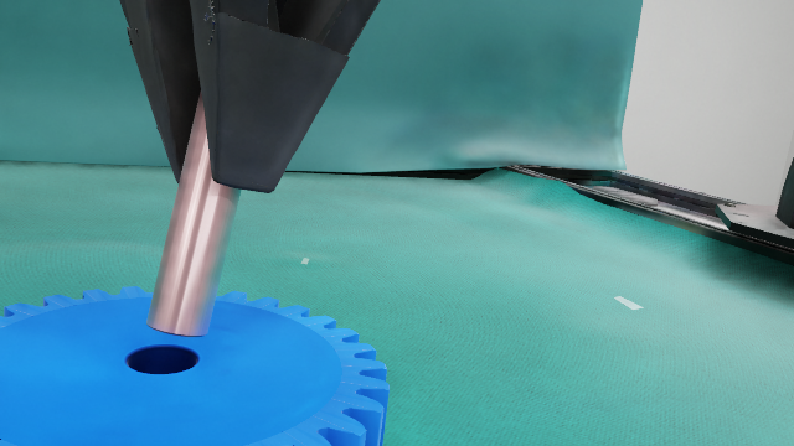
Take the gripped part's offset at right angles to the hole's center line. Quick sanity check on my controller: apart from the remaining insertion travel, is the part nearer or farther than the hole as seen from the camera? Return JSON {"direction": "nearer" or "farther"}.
{"direction": "nearer"}
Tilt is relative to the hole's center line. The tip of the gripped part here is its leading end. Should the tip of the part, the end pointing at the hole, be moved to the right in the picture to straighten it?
Yes
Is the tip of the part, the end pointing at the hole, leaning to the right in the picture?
No
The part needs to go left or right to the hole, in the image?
Left
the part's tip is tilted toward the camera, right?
yes
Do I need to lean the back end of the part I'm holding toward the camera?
Yes.
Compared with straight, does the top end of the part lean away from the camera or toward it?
away
